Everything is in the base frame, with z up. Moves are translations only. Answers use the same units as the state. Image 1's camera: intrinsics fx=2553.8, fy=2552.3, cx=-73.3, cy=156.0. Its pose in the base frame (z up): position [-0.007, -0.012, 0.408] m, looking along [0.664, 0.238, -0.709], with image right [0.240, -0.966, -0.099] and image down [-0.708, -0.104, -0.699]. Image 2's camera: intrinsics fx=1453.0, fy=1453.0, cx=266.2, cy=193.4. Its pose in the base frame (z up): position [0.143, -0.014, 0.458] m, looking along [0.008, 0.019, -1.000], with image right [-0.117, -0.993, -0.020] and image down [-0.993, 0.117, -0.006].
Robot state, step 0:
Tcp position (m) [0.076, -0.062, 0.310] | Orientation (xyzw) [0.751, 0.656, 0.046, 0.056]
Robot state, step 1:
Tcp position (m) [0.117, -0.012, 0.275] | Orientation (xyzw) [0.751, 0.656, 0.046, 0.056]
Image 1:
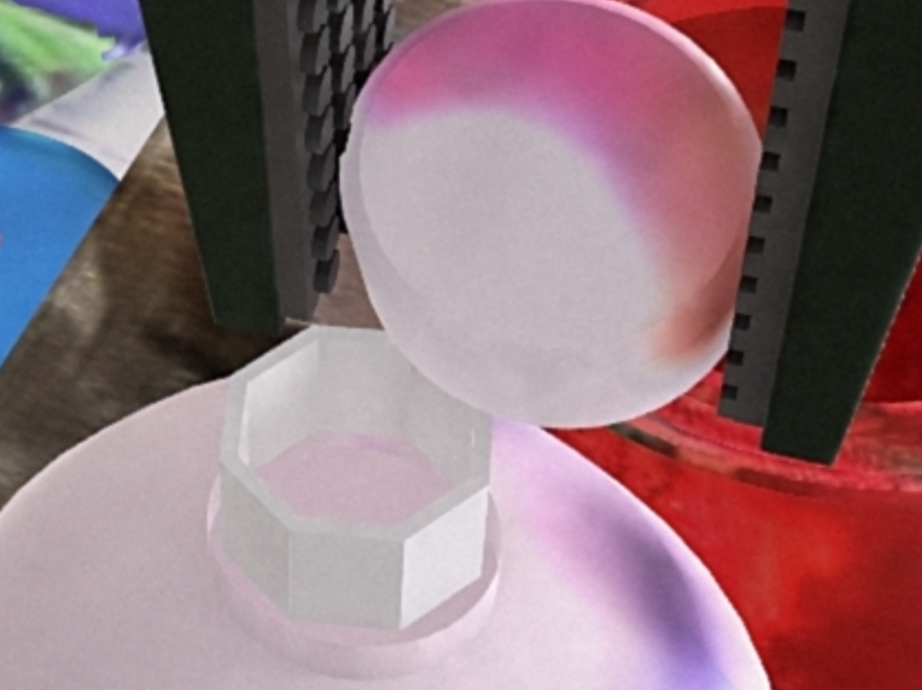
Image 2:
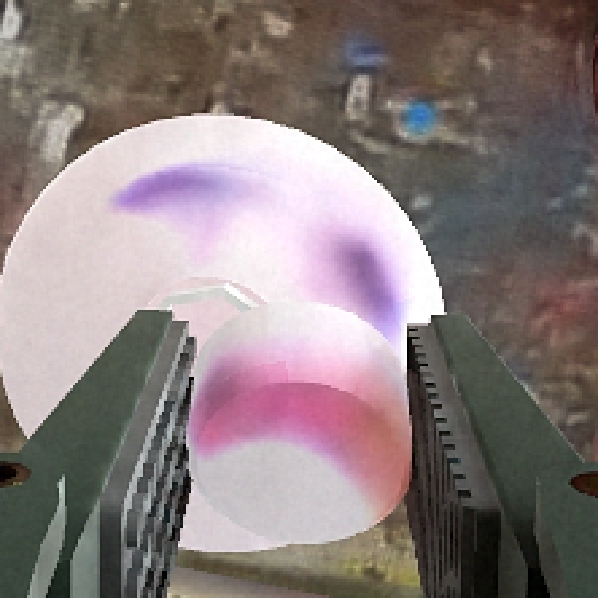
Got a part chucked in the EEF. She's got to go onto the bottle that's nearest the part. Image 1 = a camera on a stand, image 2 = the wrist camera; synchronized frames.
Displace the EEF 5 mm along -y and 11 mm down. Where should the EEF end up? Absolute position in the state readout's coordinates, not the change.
[0.117, -0.017, 0.264]
